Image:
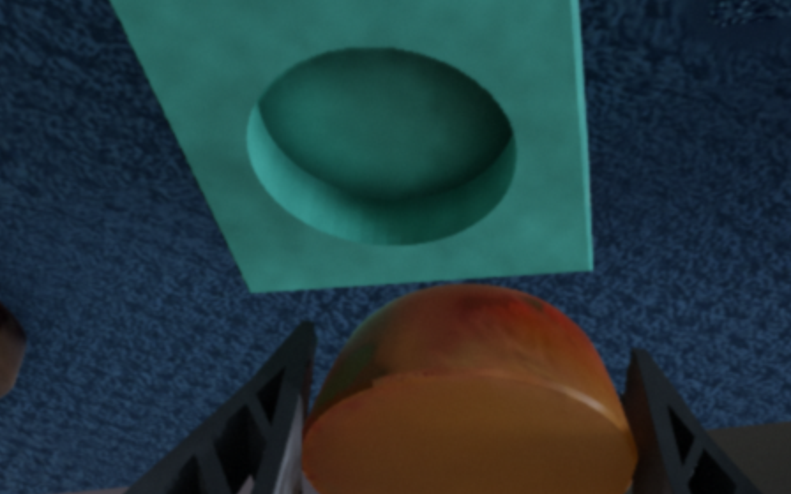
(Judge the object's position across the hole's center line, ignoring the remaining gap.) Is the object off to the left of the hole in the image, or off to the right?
It's off to the right.
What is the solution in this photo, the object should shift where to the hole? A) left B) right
A
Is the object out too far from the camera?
Yes
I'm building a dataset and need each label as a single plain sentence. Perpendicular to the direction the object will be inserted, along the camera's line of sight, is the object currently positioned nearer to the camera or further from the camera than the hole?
It is positioned further from the camera.
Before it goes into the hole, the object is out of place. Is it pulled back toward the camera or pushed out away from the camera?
Pushed out
